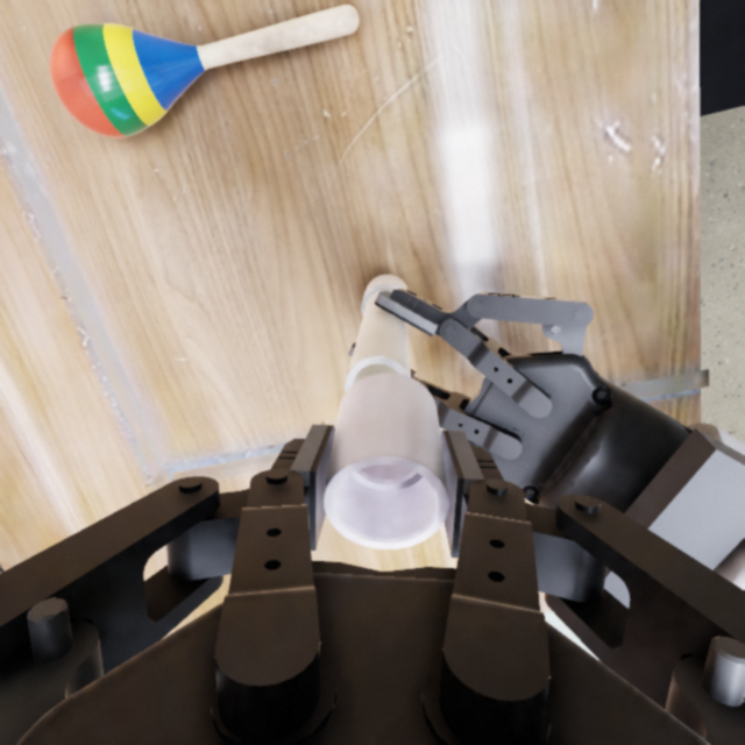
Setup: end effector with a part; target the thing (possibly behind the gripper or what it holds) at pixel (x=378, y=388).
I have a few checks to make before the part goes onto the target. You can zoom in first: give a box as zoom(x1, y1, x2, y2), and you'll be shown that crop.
zoom(260, 300, 510, 550)
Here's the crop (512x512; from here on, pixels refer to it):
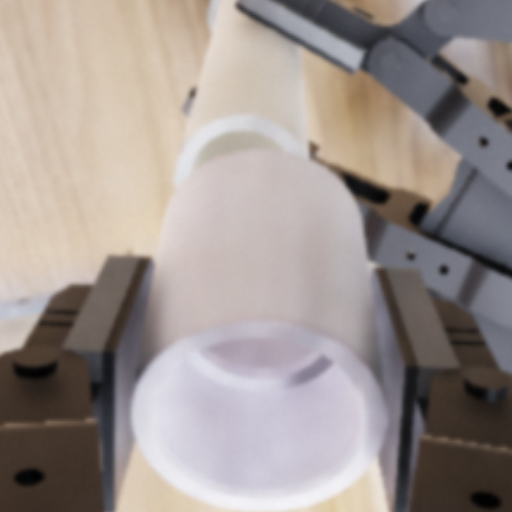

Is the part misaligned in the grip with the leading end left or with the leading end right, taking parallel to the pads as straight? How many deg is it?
1° left

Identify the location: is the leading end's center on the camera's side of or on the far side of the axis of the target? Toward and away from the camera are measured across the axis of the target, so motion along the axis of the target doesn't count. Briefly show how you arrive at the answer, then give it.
Leading end at (262, 235), target at (242, 181)
Gap along the axis ≈ 28.0 mm
Pushed straight on, it lands at (265, 173)
Its miss has a component of 9.1 px towards the camera
Scale that way ≈ 4.77 px/mm
Offset = 9.1 / 4.77 = 1.9 mm
Answer: Camera's side

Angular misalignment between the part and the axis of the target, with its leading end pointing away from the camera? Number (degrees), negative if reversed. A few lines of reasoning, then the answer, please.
Leading end at (262, 235)
30 mm back along its center line: (259, 353)
If it were straight, that would be at (258, 325)
The difference has a component of 28.5 px away from the camera
At about 6.17 px/mm, that's 28.5 / 6.17 = 4.6 mm
Its rear end leans asin(4.6 / 30) = 9° that way, so its leading end points towards the camera
Answer: -9
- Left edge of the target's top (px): (173, 176)
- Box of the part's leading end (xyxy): [163, 147, 362, 314]
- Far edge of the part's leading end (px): (255, 314)
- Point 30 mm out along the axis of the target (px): (235, 248)
